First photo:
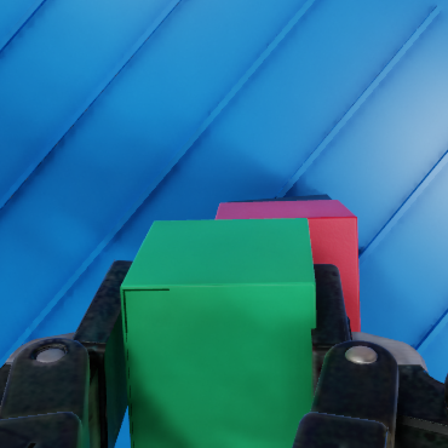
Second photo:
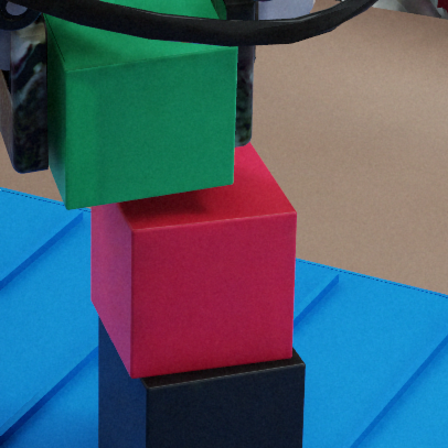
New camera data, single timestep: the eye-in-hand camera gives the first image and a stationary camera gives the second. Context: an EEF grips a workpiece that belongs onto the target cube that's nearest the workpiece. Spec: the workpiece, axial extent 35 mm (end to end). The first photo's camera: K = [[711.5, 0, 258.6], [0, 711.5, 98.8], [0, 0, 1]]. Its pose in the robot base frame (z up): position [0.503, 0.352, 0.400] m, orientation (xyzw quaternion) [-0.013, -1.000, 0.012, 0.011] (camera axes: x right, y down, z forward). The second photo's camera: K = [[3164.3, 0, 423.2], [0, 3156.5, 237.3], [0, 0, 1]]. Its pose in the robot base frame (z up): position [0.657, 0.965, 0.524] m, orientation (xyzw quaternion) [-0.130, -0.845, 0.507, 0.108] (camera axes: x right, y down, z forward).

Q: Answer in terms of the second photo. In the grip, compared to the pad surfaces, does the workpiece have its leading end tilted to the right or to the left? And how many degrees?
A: 0°
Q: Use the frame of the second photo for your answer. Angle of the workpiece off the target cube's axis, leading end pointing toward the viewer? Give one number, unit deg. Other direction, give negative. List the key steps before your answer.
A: Leading end at [128, 147]
20 mm back along its center line: [129, 69]
If it were straight, that would be at [129, 59]
The difference has a component of 8.2 px toward the viewer
At about 2.04 px/mm, that's 8.2 / 2.04 = 4.0 mm
Its back end leans asin(4.0 / 20) = 12° that way, so its leading end points away from the viewer
Answer: -12
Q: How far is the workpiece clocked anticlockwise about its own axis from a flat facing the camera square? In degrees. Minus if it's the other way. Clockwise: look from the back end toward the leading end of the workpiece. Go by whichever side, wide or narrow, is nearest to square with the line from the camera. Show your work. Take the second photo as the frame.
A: Across its leading end, its midline runs from [45, 160] to [210, 134]
Square to the camera, that would run from [43, 146] to [213, 148]
So it's rolled about 15° anticlockwise
Answer: 15
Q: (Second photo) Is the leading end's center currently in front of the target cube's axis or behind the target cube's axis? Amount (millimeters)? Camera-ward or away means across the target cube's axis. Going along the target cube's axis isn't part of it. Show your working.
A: The second photo: leading end at [128, 147], target cube at [192, 183]
The first photo: leading end at [233, 291], target cube at [287, 290]
Let g be the gap along the axis, d the offset away from the second photo's camera, and s the offset to the right in the second photo
s ≈ -13.4 mm
In the second photo it looks 7.2 mm out along the axis: 0.89 g + 0.45 d + 0.01 s = 7.2
In the first photo it looks -2.9 mm out along the axis: 0.24 g - 0.86 d + 0.46 s = -2.9
Solving: g = 8.9 mm, d = -1.3 mm
Answer: in front, 1.3 mm
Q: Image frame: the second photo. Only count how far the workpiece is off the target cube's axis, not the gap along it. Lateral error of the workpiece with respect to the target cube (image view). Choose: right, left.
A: Left
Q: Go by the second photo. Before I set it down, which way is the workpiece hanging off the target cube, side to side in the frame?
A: Left
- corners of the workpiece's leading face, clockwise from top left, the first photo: [153, 220], [307, 217], [310, 360], [161, 362]
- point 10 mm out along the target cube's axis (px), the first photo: [290, 301]
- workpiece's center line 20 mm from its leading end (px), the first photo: [226, 334]
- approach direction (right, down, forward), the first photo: [-0.02, 0.02, 1.00]
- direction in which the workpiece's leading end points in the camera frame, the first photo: [0.03, -0.17, 0.99]
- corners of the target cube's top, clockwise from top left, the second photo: [89, 155], [249, 138], [298, 211], [131, 230]
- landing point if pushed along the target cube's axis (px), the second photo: [128, 185]
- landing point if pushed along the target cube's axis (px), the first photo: [233, 282]
